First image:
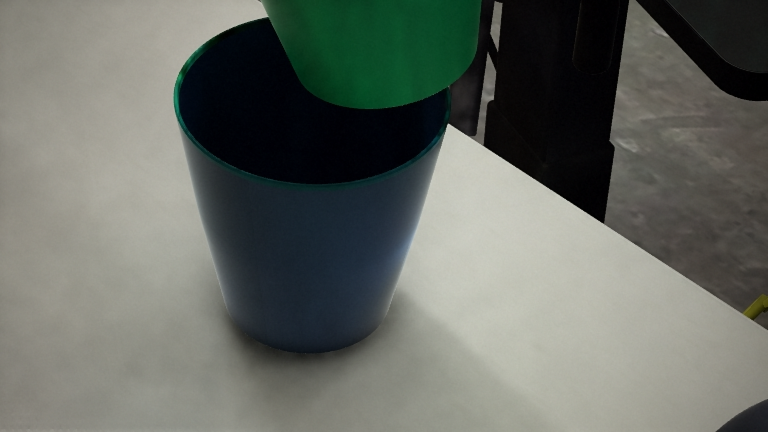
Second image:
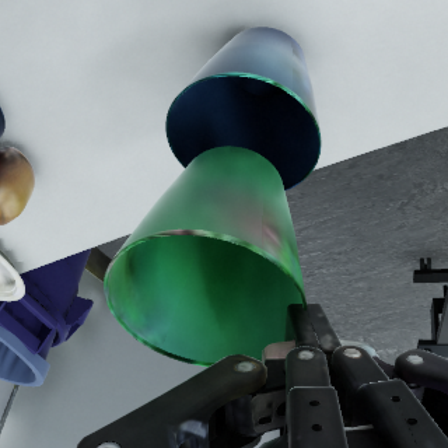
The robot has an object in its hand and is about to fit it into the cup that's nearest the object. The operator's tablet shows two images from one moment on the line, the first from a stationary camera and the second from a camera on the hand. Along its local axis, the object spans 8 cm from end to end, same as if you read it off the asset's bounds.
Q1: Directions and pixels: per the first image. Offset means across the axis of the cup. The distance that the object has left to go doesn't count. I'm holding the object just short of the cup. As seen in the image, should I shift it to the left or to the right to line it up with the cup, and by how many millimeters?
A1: To the left, 20 mm
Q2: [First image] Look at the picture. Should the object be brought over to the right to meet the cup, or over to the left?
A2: left
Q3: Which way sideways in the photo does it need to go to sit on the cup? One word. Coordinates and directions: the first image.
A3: left
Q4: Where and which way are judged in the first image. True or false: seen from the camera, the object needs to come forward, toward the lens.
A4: True
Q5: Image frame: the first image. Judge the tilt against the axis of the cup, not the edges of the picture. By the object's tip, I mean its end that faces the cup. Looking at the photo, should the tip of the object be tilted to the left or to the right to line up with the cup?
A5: To the left.
